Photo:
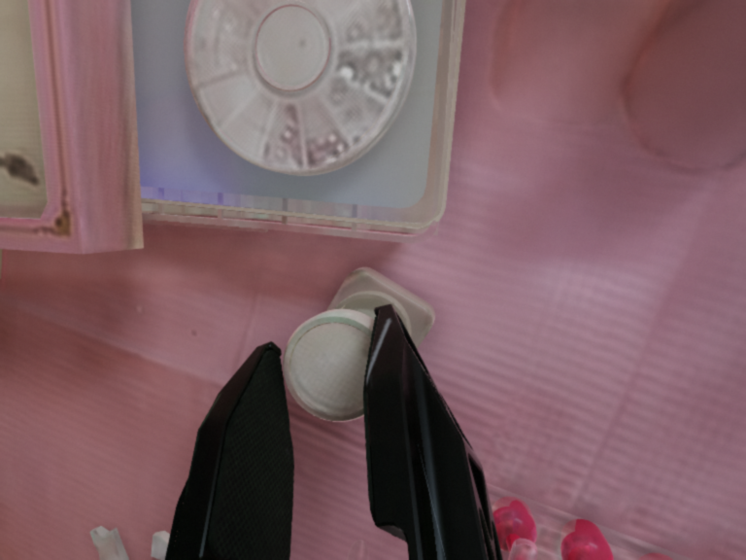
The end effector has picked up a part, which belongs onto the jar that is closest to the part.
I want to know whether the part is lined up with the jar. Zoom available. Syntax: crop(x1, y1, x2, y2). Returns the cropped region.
crop(260, 240, 480, 460)
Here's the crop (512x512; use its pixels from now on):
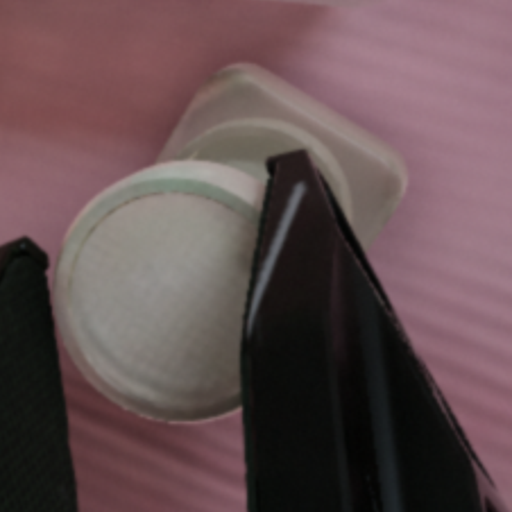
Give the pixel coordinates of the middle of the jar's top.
[246, 219]
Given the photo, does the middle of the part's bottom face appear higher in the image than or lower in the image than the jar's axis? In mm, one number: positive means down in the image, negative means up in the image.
5.5
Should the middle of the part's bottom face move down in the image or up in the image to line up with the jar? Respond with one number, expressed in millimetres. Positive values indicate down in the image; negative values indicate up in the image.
-5.5
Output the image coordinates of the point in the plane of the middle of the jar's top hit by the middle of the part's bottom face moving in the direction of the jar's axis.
[213, 258]
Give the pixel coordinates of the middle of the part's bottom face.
[191, 283]
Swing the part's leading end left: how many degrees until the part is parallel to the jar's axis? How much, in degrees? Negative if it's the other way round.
-1.4
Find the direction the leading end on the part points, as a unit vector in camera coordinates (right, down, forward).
[0.21, -0.13, 0.97]
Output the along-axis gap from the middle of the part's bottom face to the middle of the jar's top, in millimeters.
9.6
